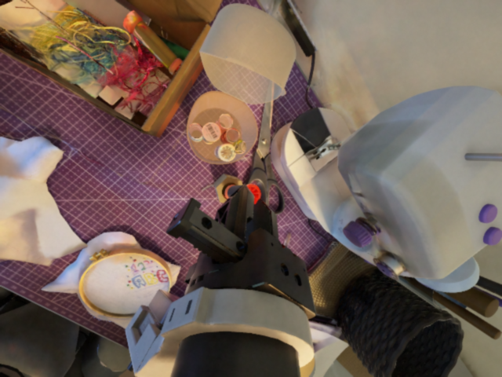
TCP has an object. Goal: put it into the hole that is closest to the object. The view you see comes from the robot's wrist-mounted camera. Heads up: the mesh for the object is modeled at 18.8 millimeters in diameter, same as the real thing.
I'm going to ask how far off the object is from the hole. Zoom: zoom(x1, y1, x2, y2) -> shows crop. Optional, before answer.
zoom(190, 140, 290, 240)
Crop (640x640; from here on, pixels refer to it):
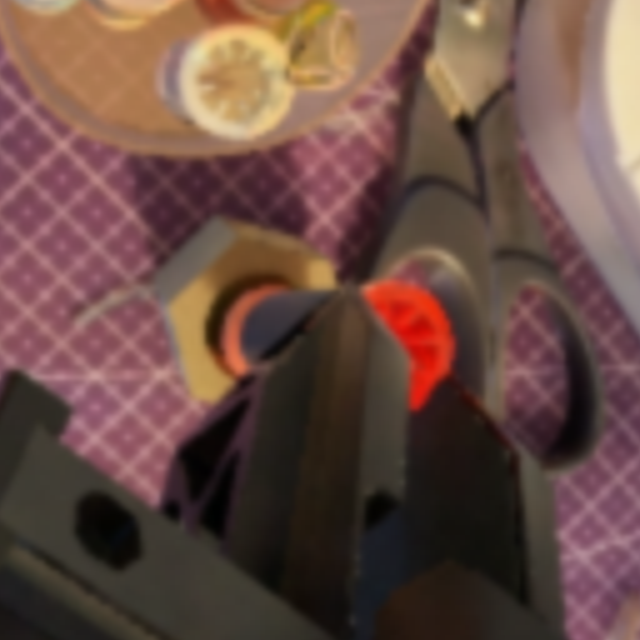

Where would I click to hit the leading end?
[270, 337]

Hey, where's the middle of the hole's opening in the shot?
[262, 329]

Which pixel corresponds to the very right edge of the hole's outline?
[319, 326]

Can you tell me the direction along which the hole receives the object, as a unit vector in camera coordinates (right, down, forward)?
[-0.26, -0.18, 0.95]

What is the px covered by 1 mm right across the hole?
5.1

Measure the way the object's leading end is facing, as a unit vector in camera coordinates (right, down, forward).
[-0.42, 0.00, 0.91]

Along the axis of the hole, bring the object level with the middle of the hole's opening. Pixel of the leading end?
[262, 327]

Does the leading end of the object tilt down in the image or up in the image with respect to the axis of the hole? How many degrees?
Can't tell exactly from this view: probably between 4.0 degrees up and 43.0 degrees down. I'd look again from closer, or from another side.

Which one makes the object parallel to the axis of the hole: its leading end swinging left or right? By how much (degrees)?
Can't tell exactly from this view: probably between 19.0 degrees left and 28.0 degrees right. I'd look again from closer, or from another side.

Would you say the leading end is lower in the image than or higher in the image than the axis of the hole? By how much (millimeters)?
higher, 0.4 mm

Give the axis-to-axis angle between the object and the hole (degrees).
13.8 degrees
